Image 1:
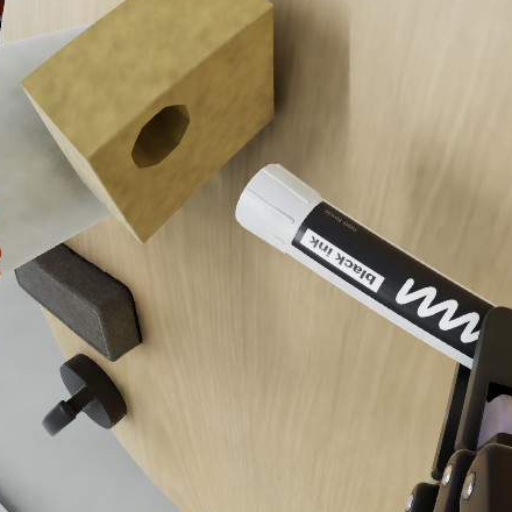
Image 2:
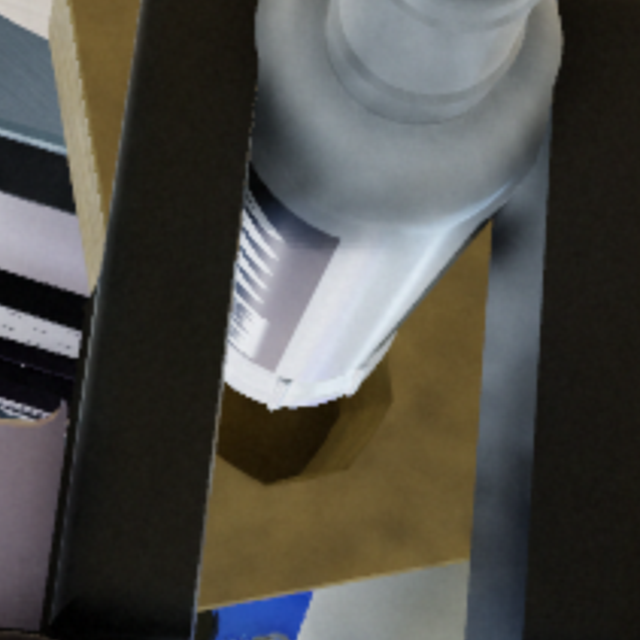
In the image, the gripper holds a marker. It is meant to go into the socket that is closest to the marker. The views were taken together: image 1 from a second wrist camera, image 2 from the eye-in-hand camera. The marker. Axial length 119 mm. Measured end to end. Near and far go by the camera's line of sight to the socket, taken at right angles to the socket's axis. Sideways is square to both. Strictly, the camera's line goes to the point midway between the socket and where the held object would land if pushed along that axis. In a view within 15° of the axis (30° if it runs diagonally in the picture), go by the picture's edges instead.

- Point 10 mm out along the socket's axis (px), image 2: (302,372)
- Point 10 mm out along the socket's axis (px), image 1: (183,156)
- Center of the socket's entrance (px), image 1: (161,136)
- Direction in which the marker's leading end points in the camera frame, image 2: [-0.13, 0.15, 0.98]
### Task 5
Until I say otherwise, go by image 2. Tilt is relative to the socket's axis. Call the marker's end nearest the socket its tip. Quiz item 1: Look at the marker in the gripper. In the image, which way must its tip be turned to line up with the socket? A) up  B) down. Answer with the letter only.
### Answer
A
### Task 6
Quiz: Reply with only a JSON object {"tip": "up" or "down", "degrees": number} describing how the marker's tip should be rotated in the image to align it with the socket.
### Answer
{"tip": "up", "degrees": 3}
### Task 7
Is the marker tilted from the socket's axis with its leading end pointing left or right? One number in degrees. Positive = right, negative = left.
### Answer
5
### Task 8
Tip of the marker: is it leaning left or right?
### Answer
Right.
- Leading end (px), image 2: (292,306)
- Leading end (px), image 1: (257,192)
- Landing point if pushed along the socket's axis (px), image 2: (243,337)
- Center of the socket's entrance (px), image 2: (288,378)
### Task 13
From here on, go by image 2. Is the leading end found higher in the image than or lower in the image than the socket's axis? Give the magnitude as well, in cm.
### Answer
Higher, 0.44 cm
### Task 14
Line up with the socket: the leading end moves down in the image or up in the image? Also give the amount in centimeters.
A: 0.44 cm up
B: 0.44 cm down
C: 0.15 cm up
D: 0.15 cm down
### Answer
B
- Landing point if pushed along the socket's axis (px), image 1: (171,118)
